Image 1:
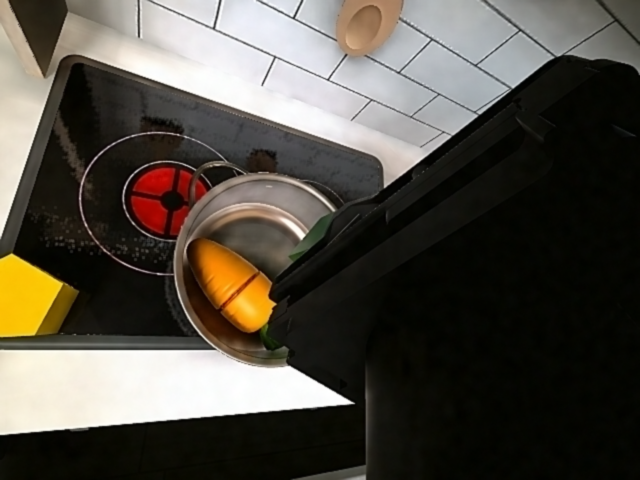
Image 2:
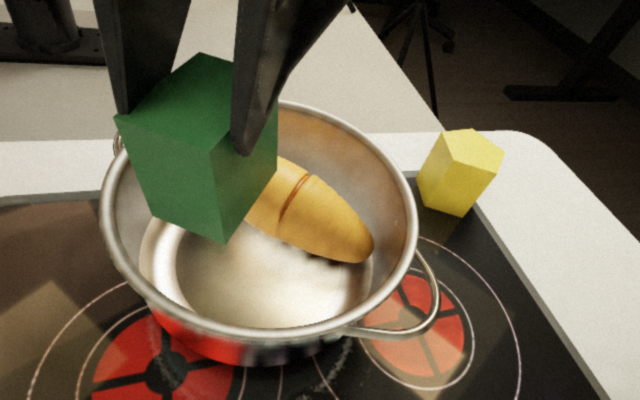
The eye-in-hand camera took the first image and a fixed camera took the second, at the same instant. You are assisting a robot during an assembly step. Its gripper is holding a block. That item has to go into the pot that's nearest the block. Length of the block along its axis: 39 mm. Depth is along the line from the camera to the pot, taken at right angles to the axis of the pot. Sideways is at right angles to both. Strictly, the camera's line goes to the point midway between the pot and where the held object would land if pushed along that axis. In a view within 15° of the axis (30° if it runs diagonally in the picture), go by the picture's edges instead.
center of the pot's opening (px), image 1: [281, 263]
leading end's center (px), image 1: [318, 251]
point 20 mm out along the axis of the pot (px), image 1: [293, 257]
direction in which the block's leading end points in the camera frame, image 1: [-0.55, 0.20, 0.81]
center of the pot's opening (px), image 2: [272, 186]
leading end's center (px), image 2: [219, 191]
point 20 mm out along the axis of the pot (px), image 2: [278, 148]
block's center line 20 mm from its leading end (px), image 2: [212, 147]
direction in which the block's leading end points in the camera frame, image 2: [-0.10, 0.65, 0.76]
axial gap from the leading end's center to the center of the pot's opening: 9 mm
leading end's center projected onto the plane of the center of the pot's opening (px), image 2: [219, 208]
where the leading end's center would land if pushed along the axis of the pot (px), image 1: [312, 253]
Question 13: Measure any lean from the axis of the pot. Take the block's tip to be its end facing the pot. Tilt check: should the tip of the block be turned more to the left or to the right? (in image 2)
left
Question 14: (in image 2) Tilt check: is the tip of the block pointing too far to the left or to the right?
right
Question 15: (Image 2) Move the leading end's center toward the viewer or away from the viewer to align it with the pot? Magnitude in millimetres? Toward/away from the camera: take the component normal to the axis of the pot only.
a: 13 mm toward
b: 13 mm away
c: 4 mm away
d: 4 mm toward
b
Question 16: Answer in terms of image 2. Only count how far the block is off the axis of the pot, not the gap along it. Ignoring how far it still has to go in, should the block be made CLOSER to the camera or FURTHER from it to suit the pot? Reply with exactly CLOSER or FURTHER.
FURTHER
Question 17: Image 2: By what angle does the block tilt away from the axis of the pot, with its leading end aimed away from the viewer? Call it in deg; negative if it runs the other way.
0
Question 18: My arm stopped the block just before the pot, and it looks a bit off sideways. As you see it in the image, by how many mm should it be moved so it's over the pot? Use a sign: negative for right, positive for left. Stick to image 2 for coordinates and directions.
-19 mm
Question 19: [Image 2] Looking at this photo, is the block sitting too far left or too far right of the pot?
It's sitting too far left.
